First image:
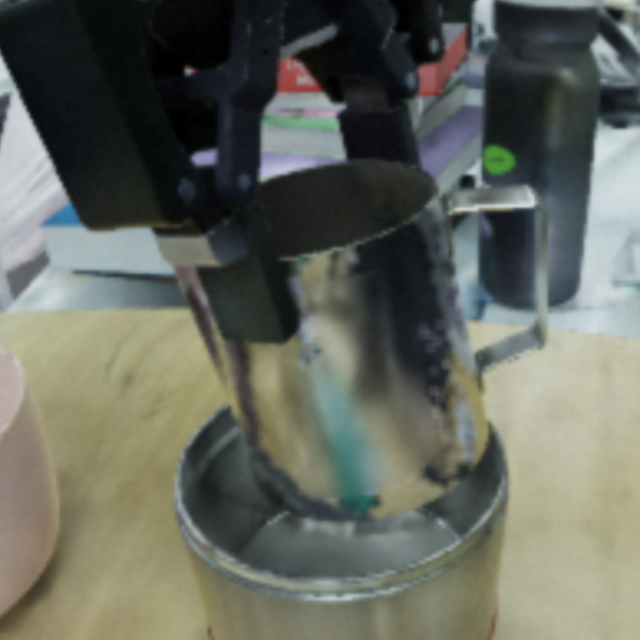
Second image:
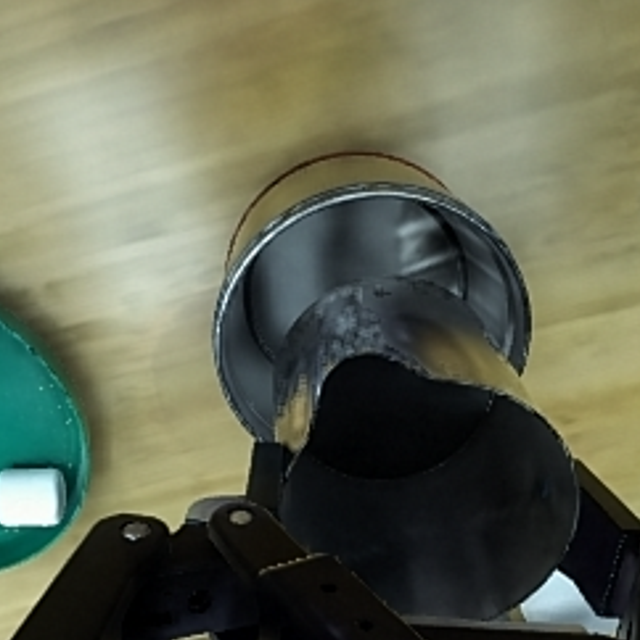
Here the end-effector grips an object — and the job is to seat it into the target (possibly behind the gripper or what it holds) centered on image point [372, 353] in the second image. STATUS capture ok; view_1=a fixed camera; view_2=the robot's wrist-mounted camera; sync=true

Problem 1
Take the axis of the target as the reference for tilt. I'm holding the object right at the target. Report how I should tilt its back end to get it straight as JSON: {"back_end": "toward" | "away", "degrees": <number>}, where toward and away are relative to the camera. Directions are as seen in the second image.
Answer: {"back_end": "away", "degrees": 8}
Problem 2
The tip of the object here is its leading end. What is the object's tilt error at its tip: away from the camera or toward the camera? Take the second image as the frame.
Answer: The tip is off by 8° away from the camera.
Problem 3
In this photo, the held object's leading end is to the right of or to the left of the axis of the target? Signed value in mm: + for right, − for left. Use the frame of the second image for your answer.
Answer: 0.6
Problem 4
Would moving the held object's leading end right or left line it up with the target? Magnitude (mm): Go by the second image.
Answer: Left, 0.6 mm
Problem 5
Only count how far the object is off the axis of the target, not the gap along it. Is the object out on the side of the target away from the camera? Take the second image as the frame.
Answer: Yes
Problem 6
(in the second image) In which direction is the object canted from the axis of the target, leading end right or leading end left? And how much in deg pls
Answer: 0 degrees
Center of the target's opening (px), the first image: (339, 459)
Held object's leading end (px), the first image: (367, 441)
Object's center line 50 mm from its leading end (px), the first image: (338, 312)
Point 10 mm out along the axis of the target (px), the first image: (337, 436)
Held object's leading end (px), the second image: (384, 386)
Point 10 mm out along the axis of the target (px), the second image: (376, 365)
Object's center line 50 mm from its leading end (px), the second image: (404, 449)
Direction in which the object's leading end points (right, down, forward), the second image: [0.02, -0.38, 0.92]
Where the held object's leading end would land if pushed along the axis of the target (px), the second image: (381, 375)
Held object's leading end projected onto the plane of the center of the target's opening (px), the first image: (368, 459)
